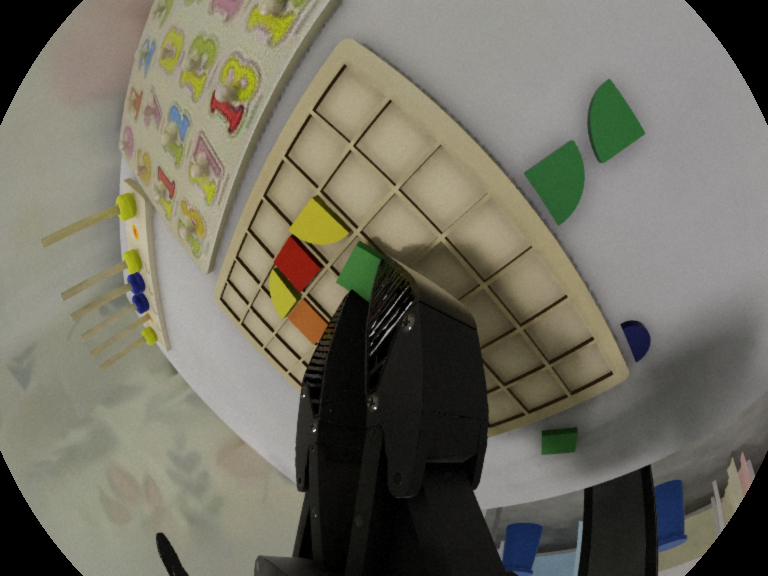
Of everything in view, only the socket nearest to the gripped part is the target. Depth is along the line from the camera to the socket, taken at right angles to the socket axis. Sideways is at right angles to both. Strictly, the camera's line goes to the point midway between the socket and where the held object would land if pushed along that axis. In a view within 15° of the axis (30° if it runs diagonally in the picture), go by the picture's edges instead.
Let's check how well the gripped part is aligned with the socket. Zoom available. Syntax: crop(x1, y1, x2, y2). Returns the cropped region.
crop(290, 180, 440, 330)
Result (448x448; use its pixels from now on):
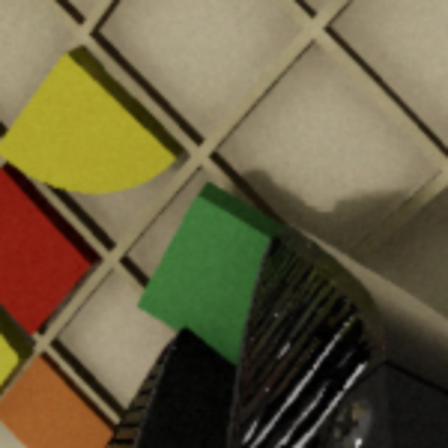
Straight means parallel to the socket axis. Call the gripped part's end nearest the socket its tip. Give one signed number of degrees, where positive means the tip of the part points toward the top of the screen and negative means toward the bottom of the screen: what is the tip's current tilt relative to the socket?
11
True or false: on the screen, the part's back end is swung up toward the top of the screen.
False
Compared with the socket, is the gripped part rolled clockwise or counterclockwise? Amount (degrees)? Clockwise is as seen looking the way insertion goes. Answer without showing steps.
11 deg counterclockwise
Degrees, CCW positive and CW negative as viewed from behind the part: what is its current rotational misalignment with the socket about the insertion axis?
11°
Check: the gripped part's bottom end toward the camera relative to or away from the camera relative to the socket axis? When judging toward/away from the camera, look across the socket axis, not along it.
Toward
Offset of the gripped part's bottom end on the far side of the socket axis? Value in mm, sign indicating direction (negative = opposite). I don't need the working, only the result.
-8.2
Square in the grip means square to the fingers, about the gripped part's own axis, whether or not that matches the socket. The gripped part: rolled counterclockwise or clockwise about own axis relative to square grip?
Counterclockwise
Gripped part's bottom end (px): (243, 279)
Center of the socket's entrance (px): (210, 271)
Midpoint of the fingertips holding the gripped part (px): (254, 286)
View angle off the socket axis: 37 deg
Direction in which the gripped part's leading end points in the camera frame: [0.25, -0.59, 0.77]
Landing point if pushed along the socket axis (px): (257, 265)
